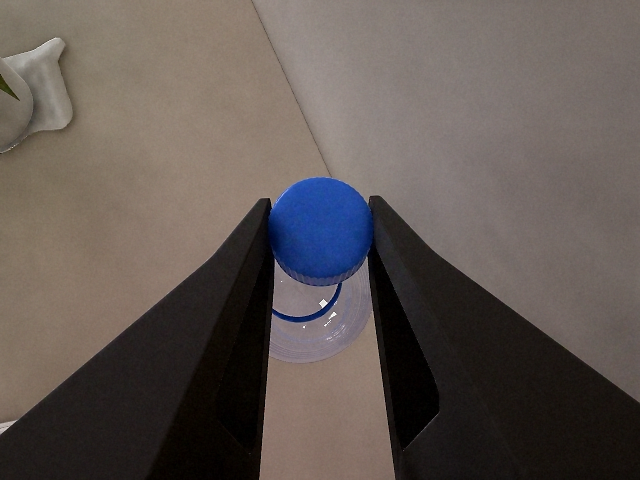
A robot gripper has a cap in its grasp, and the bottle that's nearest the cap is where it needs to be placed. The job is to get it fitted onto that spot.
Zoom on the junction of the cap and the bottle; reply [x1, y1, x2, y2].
[220, 130, 470, 380]
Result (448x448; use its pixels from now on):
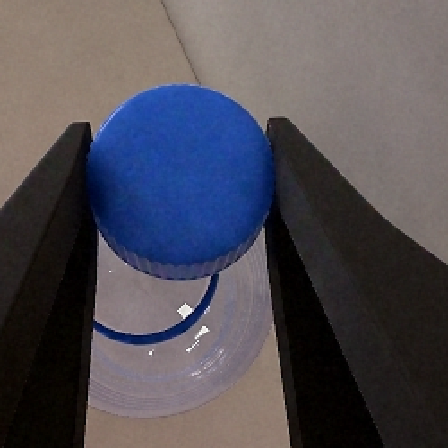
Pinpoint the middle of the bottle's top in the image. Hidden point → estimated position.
(139, 258)
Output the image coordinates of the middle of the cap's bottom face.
(180, 192)
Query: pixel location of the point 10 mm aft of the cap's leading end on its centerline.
(180, 174)
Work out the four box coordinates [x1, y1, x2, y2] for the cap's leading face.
[91, 111, 268, 281]
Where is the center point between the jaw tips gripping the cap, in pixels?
(179, 146)
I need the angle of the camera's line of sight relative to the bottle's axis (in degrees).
6.8 degrees
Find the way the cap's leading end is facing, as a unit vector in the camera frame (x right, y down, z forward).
[-0.01, 0.27, 0.96]
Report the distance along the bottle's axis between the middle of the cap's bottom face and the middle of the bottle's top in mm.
Hard to tell from nearly end-on: probably 3 to 15 mm. A look from the side would settle it.
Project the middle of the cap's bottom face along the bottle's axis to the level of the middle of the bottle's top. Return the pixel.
(179, 200)
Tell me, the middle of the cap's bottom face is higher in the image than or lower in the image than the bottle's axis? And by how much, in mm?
Higher, 10.4 mm
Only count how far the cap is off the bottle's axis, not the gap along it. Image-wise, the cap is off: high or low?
High
